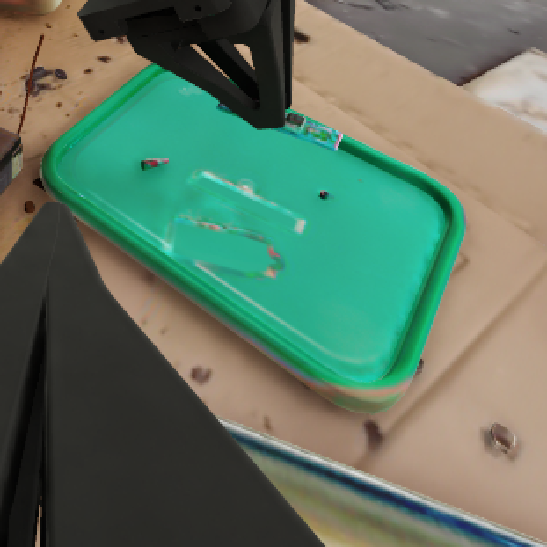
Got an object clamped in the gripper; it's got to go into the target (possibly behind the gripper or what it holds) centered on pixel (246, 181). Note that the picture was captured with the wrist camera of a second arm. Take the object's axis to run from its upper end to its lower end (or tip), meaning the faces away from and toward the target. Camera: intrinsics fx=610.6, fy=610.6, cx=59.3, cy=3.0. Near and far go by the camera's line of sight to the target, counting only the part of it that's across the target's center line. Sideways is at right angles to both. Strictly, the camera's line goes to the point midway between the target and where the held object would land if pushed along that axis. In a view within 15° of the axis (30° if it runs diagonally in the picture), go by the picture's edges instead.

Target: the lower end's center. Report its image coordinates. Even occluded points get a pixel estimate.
(276, 122)
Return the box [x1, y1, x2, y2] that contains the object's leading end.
[216, 95, 342, 152]
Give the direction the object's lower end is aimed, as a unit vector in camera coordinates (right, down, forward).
[0.09, 0.82, 0.56]
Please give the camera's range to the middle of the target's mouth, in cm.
35.4 cm
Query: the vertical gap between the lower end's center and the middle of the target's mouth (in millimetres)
48 mm
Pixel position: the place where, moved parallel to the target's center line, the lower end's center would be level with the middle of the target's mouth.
(257, 189)
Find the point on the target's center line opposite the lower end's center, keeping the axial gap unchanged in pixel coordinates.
(264, 114)
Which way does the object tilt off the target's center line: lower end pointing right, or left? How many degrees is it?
Right, 5.2 degrees
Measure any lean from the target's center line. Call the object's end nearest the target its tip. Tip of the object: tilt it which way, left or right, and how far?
5.2° to the left
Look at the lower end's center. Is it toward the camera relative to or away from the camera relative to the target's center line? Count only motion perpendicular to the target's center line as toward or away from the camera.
Toward
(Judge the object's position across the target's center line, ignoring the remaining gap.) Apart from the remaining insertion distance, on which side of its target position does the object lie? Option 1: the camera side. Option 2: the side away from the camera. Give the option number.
1
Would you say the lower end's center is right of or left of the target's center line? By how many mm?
Right, 6 mm
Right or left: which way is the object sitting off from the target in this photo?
right
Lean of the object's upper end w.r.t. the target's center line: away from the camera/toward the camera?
Toward
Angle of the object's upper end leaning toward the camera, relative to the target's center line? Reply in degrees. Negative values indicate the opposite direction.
+4.4
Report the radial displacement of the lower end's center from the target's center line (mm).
7 mm
